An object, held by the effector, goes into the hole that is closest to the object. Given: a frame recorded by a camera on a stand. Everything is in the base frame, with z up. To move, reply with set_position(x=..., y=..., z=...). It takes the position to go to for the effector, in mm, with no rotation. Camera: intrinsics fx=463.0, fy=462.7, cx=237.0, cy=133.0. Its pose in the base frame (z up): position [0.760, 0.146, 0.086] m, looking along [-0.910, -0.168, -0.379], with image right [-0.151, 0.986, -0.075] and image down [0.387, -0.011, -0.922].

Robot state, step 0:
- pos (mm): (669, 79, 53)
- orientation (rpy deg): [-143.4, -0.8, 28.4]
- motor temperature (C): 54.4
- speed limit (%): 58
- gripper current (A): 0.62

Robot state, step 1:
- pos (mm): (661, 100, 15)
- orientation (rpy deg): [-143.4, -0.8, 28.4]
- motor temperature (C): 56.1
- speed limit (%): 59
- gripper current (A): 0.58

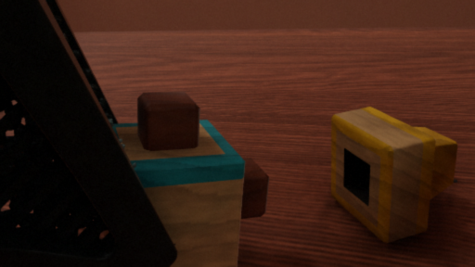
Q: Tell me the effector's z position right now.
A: 15

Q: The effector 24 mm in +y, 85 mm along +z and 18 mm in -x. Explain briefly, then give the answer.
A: Now at (661, 100, 15)
Move by (-18, 24, 85)
x: 661 - 18 = 643
y: 100 + 24 = 124
z: 15 + 85 = 100
So: set_position(x=643, y=124, z=100)

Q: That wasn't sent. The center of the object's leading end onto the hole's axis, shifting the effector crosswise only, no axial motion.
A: set_position(x=661, y=100, z=10)

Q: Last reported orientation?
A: [-143.4, -0.8, 28.4]
